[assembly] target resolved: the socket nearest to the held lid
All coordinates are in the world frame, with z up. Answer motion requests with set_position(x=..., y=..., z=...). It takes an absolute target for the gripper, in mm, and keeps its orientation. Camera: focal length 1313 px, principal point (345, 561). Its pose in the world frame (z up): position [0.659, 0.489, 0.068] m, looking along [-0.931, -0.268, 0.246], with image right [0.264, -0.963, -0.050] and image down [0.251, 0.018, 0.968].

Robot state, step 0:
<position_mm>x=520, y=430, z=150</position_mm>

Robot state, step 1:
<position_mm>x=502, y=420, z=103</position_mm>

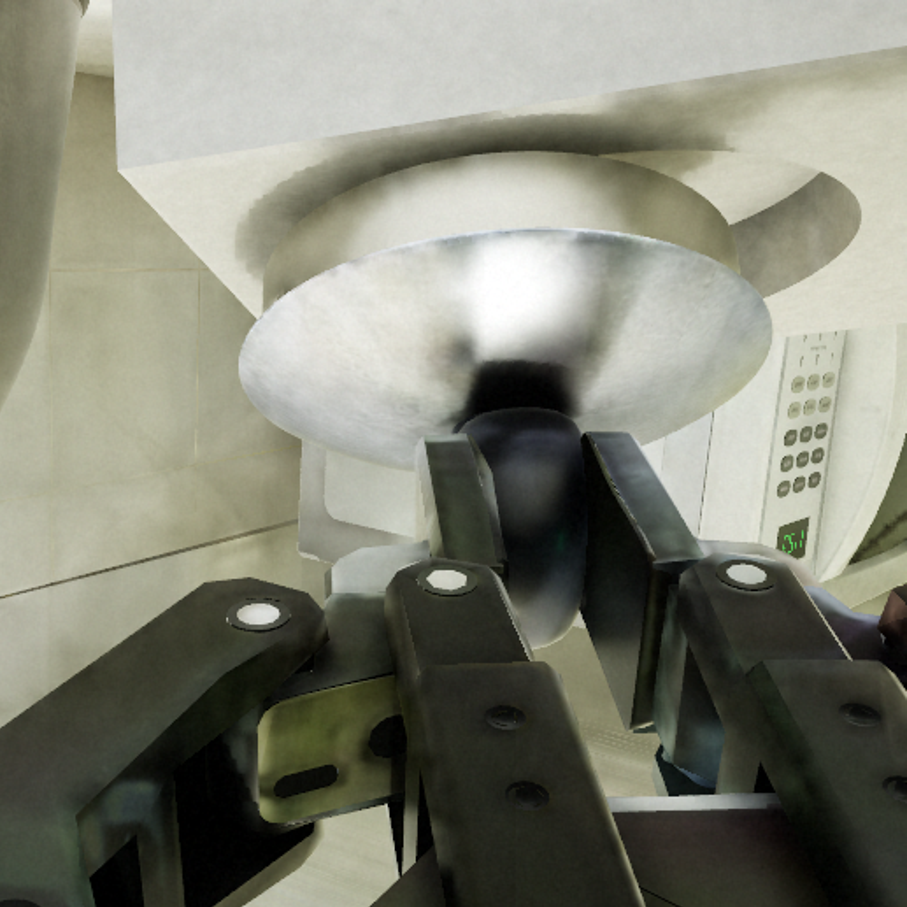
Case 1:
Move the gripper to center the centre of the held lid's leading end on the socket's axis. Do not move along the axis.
set_position(x=495, y=401, z=106)

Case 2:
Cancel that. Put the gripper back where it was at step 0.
set_position(x=520, y=430, z=150)
